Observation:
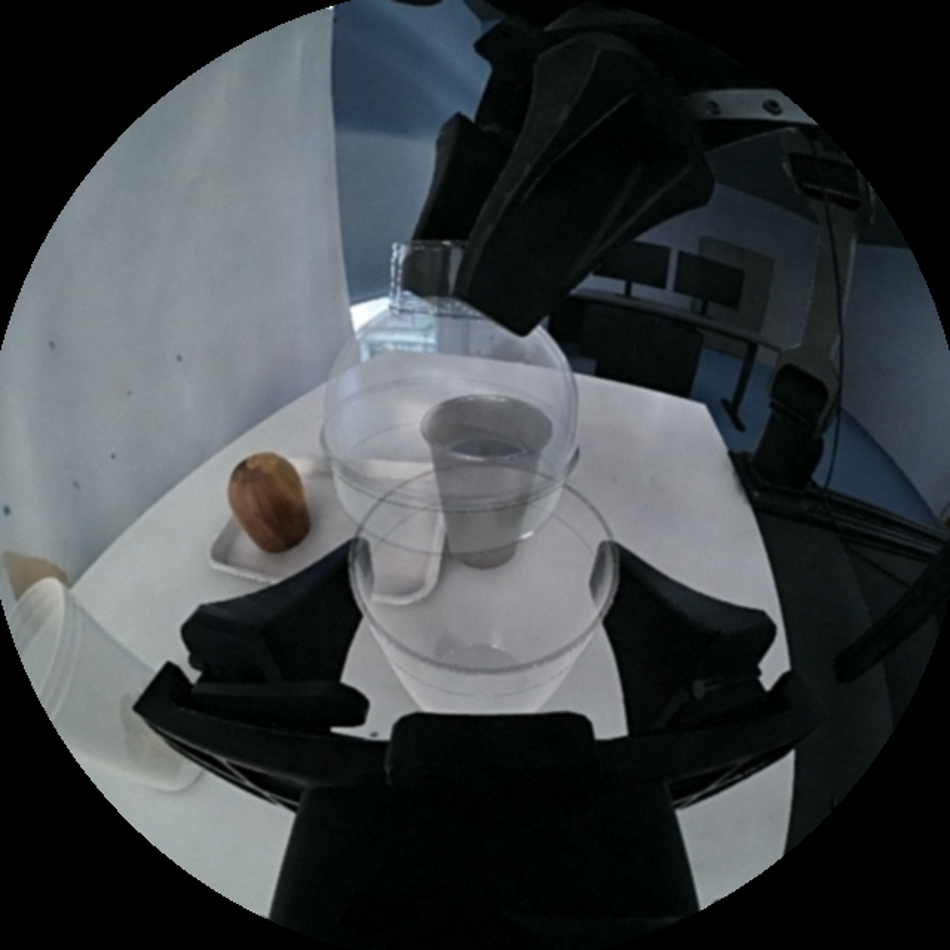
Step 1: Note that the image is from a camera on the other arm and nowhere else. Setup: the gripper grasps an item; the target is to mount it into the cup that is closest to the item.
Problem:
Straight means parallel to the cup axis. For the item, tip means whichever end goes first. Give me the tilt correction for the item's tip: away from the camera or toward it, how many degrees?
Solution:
Away from the camera, 2°

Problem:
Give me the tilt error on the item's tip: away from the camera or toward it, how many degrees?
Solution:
Toward the camera, 2°

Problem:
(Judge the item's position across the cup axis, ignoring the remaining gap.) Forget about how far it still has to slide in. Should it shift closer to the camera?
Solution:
Yes

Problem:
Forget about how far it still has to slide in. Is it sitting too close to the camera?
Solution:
No

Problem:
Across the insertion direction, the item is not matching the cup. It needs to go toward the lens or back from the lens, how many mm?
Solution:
Toward the lens, 28.6 mm.

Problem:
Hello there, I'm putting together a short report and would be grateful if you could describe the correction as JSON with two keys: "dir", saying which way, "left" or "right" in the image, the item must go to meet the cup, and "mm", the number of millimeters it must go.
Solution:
{"dir": "right", "mm": 11.8}

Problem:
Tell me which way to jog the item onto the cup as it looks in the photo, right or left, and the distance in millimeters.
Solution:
Right, 11.8 millimeters

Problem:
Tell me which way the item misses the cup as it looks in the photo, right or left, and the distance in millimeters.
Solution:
Left, 11.8 millimeters

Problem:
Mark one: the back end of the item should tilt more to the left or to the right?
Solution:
left
